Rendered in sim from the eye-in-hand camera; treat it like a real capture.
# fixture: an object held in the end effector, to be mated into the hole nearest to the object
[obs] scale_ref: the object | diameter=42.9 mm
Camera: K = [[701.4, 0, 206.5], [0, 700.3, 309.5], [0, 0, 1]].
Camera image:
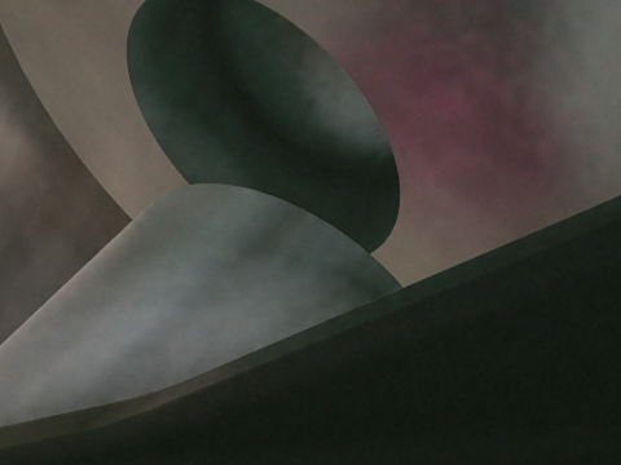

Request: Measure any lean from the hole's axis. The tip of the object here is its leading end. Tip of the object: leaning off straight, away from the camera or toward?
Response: Away

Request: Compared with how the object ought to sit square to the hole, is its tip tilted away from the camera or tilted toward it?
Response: Away from the camera

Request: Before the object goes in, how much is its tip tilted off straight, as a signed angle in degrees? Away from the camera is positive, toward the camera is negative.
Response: +10°

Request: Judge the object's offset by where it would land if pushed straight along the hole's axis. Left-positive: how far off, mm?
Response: -18 mm

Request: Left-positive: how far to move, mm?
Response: 18 mm
